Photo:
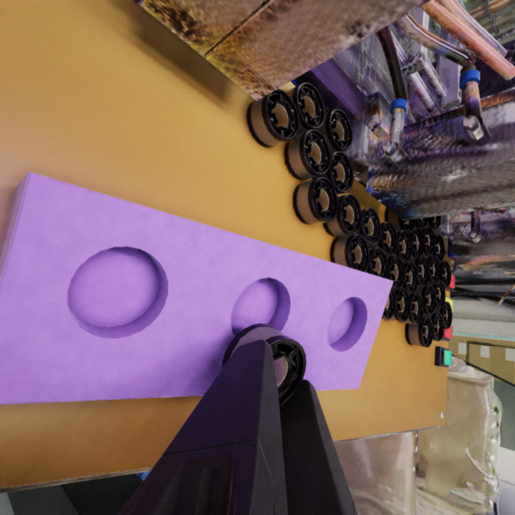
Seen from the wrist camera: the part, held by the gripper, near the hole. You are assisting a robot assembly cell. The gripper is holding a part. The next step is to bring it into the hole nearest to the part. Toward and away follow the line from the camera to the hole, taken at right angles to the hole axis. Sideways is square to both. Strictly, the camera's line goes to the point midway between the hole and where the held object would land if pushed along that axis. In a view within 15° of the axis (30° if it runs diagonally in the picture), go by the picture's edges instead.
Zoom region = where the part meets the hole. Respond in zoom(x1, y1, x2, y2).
zoom(130, 200, 370, 440)
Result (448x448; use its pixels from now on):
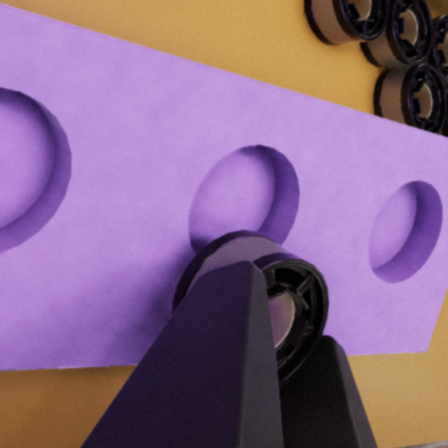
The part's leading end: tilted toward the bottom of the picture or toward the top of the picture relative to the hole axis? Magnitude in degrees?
0.9 degrees down
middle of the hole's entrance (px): (247, 210)
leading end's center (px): (230, 293)
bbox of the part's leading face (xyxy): [171, 229, 282, 357]
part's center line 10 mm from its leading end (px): (261, 318)
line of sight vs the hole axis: 41.2 degrees
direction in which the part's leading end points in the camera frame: [-0.57, -0.21, 0.79]
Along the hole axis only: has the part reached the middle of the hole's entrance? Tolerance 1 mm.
no
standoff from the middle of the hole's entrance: 5.4 mm
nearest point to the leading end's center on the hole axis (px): (262, 220)
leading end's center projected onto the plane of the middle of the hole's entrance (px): (215, 281)
